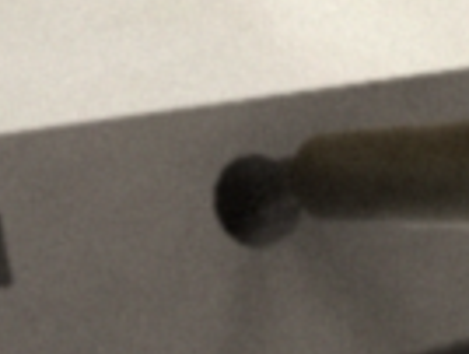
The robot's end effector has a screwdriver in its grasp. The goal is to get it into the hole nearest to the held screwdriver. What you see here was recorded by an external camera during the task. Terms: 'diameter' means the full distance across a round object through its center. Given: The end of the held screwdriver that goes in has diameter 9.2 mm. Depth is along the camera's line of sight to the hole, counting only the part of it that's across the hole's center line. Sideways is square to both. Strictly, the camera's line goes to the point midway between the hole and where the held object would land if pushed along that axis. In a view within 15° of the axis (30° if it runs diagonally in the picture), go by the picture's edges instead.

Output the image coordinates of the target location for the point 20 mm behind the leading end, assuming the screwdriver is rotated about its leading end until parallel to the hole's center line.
(352, 139)
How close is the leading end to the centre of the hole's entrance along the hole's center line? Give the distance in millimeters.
1.3 mm
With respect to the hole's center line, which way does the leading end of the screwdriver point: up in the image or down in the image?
Up
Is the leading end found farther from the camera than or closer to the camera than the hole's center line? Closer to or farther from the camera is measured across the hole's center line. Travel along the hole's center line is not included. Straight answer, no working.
Farther
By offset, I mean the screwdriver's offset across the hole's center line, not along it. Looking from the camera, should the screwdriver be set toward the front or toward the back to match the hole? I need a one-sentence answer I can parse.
It should be set toward the front.
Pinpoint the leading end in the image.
(264, 178)
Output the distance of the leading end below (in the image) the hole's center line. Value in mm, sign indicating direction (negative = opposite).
-2.0
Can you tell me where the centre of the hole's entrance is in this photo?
(258, 201)
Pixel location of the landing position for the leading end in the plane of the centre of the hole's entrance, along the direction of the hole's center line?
(259, 181)
